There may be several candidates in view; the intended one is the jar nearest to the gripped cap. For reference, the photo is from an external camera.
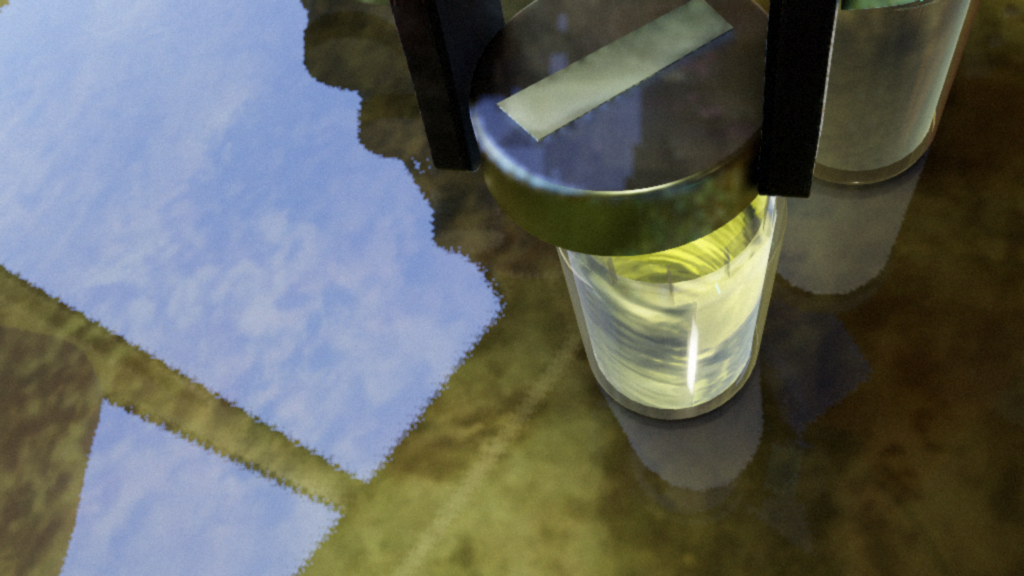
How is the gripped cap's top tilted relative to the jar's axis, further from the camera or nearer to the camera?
further
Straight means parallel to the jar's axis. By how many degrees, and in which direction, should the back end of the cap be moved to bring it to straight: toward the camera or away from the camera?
6°, toward the camera
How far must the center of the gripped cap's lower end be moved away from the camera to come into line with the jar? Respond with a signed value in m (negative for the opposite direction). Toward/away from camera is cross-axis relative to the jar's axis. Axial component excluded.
+0.0037
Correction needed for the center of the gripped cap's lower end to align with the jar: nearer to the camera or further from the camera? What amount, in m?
0.0037 m further
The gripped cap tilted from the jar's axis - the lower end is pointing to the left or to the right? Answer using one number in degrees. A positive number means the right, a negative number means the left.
-2
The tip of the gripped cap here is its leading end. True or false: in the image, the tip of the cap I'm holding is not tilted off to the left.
False
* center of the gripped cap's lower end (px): (627, 134)
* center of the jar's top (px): (662, 169)
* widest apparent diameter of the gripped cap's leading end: 303 px
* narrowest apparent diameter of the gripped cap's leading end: 224 px
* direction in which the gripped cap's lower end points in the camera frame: [0.20, 0.53, 0.83]
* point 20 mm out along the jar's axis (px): (652, 95)
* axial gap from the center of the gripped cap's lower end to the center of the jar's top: 0.0166 m
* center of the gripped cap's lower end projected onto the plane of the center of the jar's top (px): (637, 191)
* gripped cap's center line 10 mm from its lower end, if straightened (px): (619, 92)
